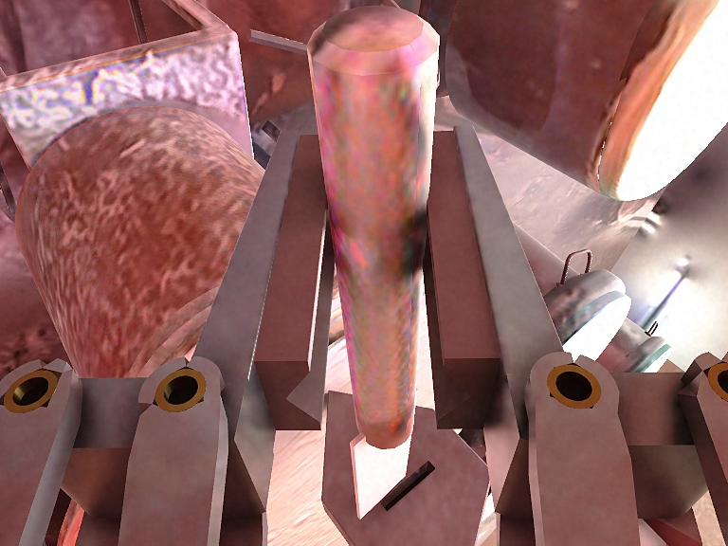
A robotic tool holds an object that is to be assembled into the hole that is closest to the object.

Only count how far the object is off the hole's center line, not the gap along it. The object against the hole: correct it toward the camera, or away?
away
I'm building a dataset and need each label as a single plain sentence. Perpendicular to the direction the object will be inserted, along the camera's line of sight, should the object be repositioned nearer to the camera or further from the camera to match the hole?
It should be repositioned further from the camera.
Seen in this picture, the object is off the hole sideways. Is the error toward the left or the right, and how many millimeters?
Toward the left, 12.7 mm
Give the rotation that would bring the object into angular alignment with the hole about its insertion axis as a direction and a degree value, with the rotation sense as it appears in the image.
clockwise 3.3 deg
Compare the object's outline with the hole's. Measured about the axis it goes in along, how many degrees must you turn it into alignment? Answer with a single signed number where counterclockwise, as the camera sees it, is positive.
-3.3 degrees
